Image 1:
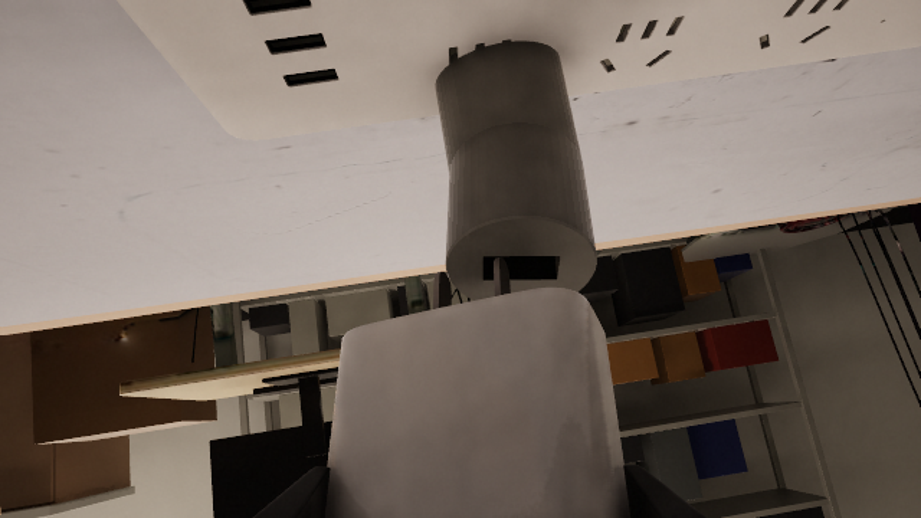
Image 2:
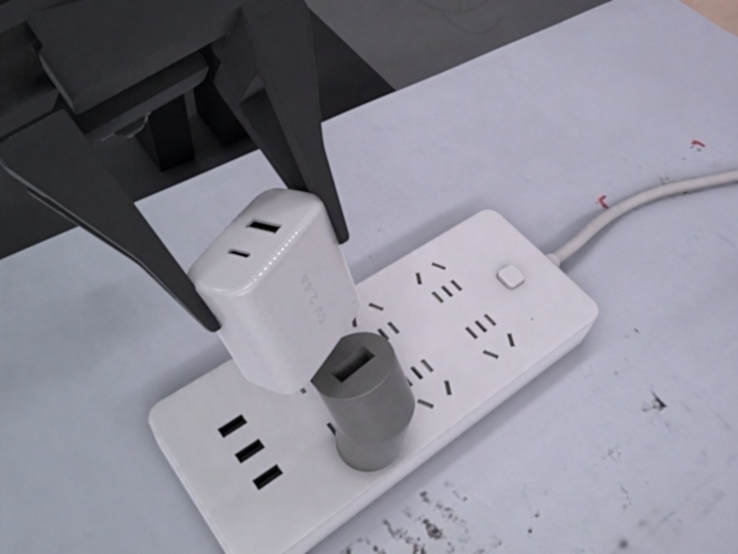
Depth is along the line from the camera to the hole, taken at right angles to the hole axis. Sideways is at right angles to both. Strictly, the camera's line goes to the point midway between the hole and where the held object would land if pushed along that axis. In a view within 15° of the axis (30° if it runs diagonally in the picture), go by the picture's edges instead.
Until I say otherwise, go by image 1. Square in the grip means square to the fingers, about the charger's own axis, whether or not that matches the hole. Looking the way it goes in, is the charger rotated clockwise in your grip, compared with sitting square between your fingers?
No
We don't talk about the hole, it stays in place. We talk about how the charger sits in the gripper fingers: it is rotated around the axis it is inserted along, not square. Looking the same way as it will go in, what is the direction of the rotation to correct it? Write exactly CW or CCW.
CW
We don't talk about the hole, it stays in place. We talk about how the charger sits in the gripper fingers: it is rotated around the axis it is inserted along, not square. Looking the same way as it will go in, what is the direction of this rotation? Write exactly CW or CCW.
CCW
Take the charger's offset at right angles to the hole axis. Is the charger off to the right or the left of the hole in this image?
The left
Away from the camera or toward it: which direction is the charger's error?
Toward the camera.
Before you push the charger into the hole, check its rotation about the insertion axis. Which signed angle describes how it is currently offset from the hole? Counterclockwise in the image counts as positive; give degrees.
+21°
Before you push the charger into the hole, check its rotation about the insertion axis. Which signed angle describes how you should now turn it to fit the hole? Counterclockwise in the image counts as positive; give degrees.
-21°
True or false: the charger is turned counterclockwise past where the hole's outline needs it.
True
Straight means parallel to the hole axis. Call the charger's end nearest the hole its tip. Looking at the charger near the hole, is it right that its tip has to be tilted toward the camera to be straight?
No
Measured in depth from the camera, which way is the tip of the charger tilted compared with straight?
Toward the camera
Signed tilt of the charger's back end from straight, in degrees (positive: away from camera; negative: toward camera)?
+5°
